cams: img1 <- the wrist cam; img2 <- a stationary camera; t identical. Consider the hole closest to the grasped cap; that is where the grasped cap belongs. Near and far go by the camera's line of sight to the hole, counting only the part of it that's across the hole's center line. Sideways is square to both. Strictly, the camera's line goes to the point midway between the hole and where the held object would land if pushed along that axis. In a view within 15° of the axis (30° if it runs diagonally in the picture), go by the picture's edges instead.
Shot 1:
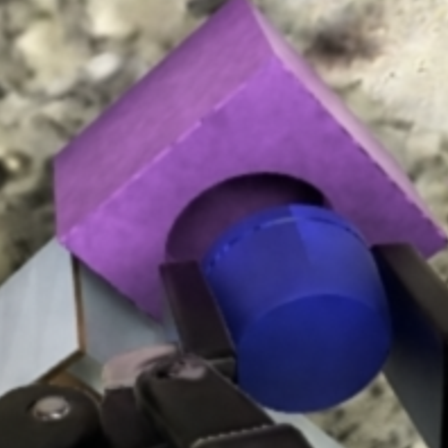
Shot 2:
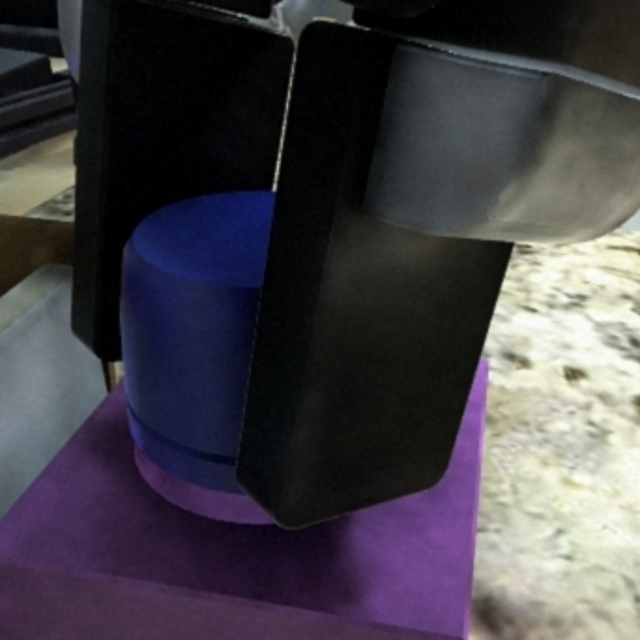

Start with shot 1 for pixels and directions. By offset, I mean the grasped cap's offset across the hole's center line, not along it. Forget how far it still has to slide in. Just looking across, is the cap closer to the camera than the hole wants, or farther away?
farther away

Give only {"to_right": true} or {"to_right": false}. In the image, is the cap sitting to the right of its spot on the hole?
{"to_right": true}

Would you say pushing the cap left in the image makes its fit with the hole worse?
No
